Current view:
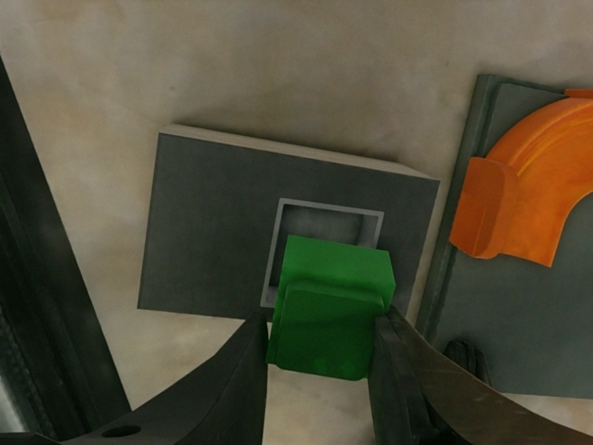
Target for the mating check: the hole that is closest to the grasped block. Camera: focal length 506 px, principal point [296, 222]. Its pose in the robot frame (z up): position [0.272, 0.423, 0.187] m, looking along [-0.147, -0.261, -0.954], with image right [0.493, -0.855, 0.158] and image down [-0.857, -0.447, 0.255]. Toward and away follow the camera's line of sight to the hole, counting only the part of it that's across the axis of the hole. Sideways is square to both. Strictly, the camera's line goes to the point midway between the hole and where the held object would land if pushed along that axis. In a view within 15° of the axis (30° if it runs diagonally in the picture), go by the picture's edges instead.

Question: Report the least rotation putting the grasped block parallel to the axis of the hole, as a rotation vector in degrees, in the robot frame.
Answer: [5, 14, 0]
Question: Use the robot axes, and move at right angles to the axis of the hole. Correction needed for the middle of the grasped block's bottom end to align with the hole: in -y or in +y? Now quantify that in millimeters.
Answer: +y, 3 mm
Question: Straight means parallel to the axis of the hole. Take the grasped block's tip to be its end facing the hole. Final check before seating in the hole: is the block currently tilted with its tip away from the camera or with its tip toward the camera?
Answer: It is tilted with its tip 3° toward the camera.
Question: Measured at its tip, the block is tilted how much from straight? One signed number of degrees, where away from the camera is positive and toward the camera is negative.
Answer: -3°
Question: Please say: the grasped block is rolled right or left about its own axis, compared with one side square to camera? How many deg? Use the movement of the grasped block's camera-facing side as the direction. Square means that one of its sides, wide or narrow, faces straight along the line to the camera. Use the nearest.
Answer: right, 12°
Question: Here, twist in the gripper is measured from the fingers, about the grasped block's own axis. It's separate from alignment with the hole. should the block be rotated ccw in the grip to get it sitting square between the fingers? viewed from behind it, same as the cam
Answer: yes
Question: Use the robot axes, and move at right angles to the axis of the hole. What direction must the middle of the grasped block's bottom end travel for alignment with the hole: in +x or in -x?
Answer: +x
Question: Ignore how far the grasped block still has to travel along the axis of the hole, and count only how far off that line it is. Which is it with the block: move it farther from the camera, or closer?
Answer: Move it closer to the camera, 5 mm.
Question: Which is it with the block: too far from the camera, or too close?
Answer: Too far from the camera, 5 mm.
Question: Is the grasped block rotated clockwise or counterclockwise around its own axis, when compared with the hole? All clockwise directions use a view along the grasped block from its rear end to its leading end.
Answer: counterclockwise
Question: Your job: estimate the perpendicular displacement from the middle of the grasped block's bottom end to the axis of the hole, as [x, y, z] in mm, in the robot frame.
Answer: [5.2, 3.3, 0.0]
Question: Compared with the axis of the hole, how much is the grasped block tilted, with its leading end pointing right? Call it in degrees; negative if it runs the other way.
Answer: 15
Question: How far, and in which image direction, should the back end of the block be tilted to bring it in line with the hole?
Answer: 15° to the right
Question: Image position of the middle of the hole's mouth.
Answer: [321, 259]
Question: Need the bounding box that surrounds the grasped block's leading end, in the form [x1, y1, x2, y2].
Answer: [272, 232, 388, 337]
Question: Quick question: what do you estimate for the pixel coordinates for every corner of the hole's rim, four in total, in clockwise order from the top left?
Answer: [283, 201], [378, 216], [356, 312], [265, 302]
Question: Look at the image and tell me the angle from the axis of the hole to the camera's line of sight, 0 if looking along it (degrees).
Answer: 22°
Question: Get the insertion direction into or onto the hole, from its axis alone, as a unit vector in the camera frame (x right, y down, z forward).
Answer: [-0.16, -0.25, 0.95]
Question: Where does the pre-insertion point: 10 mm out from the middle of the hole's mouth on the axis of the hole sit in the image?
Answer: [328, 270]
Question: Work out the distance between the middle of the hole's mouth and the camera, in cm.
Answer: 16.0 cm
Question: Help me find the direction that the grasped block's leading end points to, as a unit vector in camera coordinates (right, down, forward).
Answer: [0.04, -0.42, 0.91]
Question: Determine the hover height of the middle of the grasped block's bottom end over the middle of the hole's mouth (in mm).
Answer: 8 mm
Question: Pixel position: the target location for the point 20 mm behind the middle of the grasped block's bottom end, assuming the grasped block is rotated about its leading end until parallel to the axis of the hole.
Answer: [344, 315]
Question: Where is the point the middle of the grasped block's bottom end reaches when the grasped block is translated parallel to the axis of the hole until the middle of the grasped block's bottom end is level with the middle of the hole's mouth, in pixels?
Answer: [322, 277]
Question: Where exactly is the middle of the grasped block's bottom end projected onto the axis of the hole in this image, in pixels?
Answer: [327, 268]
